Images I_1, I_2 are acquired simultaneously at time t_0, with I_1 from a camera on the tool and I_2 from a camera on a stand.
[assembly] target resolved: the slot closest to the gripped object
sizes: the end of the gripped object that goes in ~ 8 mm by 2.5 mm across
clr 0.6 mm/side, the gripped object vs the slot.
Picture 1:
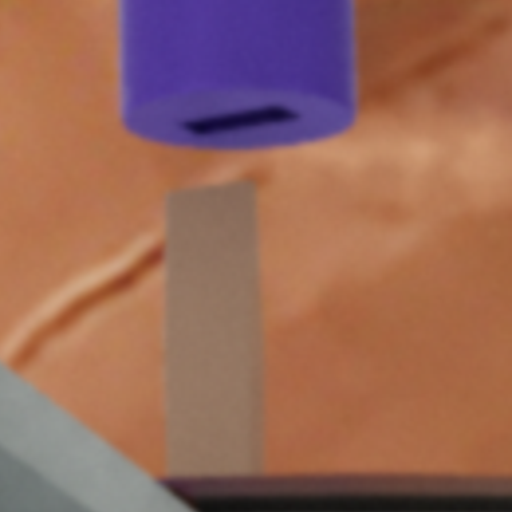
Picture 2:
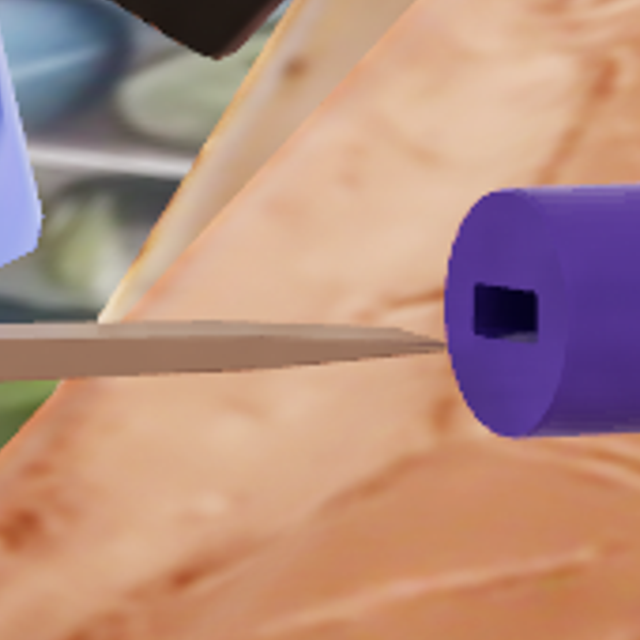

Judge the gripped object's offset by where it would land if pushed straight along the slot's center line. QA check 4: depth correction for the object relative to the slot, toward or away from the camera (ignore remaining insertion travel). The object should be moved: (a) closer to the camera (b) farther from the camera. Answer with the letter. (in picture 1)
a

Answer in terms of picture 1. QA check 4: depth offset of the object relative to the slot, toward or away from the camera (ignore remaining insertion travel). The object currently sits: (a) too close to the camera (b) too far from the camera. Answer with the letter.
b

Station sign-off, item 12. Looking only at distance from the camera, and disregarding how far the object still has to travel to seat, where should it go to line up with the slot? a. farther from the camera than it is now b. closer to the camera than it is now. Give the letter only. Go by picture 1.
b

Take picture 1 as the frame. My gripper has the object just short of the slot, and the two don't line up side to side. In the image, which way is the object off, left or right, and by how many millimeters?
Left, 2 mm

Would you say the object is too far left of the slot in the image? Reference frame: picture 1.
Yes

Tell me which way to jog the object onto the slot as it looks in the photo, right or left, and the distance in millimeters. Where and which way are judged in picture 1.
Right, 2 millimeters
